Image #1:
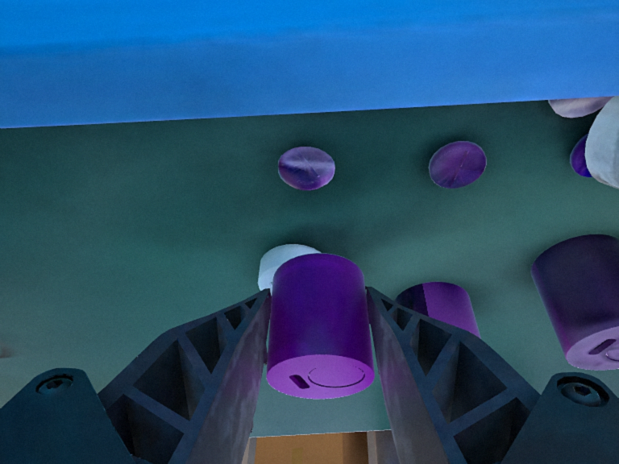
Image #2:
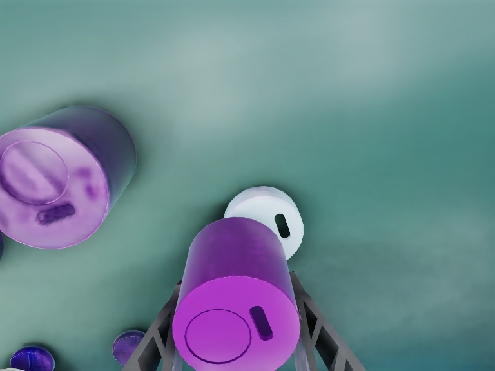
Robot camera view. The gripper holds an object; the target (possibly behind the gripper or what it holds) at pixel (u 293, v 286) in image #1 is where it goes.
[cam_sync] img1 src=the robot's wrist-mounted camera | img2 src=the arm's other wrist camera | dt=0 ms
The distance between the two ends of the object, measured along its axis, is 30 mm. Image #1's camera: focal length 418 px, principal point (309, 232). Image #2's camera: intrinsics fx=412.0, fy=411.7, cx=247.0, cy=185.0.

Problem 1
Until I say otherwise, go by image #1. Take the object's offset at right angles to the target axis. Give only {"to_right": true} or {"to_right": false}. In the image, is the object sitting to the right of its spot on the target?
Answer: {"to_right": true}
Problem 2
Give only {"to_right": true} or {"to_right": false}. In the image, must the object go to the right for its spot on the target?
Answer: {"to_right": false}
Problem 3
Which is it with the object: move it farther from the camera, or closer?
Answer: Move it farther from the camera, 7 mm.
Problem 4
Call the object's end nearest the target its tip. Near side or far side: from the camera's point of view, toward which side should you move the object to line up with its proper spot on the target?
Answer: Far side
